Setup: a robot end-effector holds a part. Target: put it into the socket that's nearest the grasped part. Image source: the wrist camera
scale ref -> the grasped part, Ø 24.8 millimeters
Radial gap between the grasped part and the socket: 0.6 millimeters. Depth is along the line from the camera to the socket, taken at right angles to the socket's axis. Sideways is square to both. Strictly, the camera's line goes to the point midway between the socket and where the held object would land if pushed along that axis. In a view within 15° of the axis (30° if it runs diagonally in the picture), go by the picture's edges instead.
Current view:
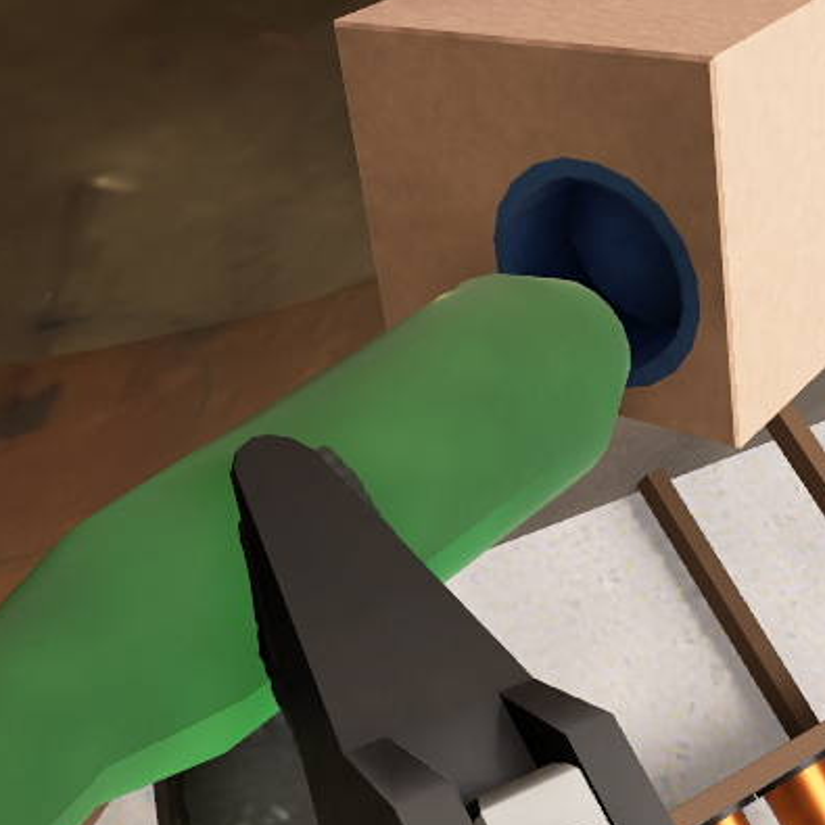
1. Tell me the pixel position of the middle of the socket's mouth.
(592, 275)

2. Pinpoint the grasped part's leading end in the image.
(571, 344)

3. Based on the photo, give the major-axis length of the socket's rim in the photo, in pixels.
209 px

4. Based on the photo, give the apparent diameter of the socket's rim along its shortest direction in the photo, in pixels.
150 px

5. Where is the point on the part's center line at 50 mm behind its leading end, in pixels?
(270, 548)

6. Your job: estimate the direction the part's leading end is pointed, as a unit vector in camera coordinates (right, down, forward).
[0.56, -0.32, 0.76]

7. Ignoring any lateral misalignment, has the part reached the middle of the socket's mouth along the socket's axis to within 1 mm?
no

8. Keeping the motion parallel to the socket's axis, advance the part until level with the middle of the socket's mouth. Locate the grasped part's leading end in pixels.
(636, 295)

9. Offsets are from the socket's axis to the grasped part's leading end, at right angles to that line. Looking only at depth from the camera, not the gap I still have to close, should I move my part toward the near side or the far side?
Toward the far side.

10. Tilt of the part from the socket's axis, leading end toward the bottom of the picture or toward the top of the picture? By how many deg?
down, 1.6 degrees

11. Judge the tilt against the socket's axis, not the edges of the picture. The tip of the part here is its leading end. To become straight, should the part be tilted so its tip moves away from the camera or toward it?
It should be tilted so its tip moves toward the camera.
